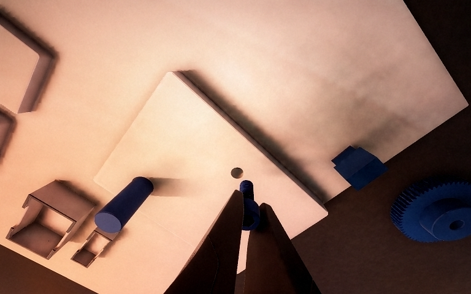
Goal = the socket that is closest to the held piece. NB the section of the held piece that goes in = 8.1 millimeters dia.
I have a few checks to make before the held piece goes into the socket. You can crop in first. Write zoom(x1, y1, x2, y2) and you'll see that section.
zoom(200, 140, 300, 240)
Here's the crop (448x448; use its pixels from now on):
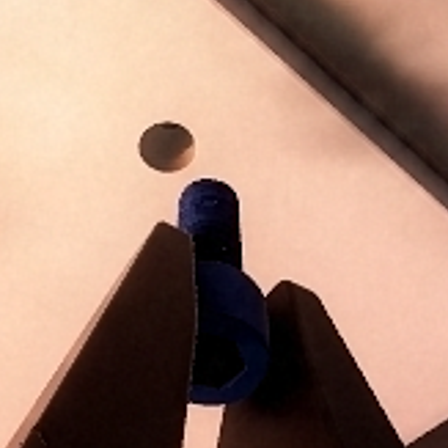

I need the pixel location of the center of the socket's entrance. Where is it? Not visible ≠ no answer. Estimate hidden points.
[167, 147]

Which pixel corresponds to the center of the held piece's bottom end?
[208, 201]

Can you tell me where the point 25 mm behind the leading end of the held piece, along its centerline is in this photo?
[208, 337]

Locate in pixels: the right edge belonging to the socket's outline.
[196, 149]

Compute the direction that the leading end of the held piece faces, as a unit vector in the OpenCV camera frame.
[0.06, -0.36, 0.93]

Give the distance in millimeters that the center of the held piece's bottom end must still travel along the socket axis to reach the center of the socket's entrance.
17.6 mm

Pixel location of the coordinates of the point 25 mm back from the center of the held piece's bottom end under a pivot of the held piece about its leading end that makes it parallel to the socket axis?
[210, 338]

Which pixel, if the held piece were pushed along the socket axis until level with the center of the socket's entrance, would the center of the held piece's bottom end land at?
[207, 136]

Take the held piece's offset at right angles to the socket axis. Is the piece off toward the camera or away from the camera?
toward the camera

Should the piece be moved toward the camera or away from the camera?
away from the camera

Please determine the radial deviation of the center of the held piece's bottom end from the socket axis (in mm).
6.6 mm
